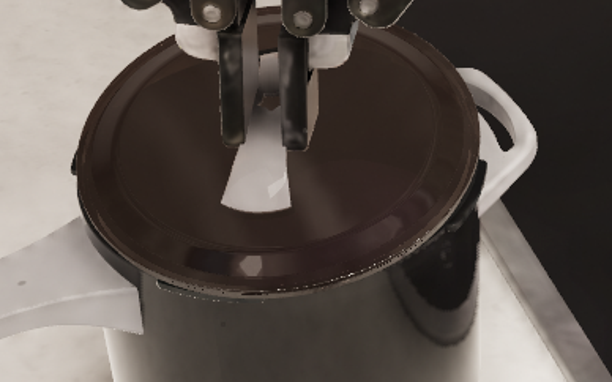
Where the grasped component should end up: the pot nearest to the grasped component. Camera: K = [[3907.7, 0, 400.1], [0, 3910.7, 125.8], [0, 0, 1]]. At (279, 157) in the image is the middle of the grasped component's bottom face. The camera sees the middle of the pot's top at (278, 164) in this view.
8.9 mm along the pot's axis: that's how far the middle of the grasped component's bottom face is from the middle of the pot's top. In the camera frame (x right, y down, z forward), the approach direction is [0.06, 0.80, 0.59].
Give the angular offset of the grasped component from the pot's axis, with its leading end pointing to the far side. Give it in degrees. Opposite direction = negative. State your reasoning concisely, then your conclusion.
If it were straight, the grasped component would be seen about 53° from end-on
It's seen about 46° from end-on
Its back end leans 53 - 46 = 7° to the near side, so its leading end points to the far side
Answer: 7
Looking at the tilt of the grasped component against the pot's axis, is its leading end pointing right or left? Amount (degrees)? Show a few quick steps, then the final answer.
Leading end at (279, 157)
20 mm back along its center line: (271, 104)
If it were straight, that would be at (273, 98)
The difference has a component of 2.5 px left
At about 3.65 px/mm, that's 2.5 / 3.65 = 0.7 mm
Its back end leans asin(0.7 / 20) = 2° that way, so its leading end points right
Answer: 2° right
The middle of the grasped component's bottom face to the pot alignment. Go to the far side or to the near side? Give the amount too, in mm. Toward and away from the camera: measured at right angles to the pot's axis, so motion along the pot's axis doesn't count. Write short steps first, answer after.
Leading end at (279, 157), pot at (278, 164)
Gap along the axis ≈ 8.9 mm
Pushed straight on, it lands at (281, 182)
Its miss has a component of 18.1 px to the near side
Scale that way ≈ 2.16 px/mm
Offset = 18.1 / 2.16 = 8.4 mm
Answer: 8.4 mm to the far side
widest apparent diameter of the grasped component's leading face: 394 px
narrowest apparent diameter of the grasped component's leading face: 272 px
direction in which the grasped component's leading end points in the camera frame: [0.08, 0.72, 0.69]
